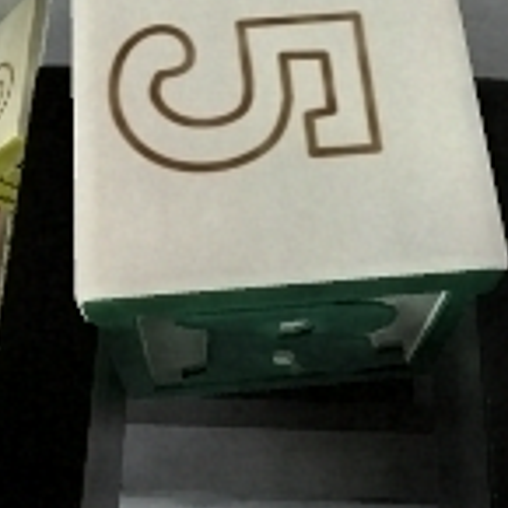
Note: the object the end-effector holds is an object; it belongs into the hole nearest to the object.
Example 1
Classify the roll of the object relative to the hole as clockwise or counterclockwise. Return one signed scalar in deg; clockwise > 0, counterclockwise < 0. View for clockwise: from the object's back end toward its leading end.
-6.6
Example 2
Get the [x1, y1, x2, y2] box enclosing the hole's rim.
[120, 115, 437, 405]
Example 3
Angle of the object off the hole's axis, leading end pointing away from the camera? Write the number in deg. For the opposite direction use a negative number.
0.5
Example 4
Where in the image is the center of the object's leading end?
[266, 240]
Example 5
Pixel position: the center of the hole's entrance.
[283, 252]
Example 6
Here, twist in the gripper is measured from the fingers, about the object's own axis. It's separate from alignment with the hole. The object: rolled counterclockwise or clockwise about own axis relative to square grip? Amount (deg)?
counterclockwise, 6.7°
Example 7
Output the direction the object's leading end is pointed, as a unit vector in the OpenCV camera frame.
[-0.03, 0.44, 0.90]
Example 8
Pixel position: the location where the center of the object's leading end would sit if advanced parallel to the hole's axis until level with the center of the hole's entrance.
[264, 258]
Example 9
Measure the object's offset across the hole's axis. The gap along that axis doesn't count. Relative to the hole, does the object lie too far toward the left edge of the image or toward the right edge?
It lies too far toward the left edge.
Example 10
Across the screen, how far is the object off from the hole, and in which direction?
1.9 mm to the left
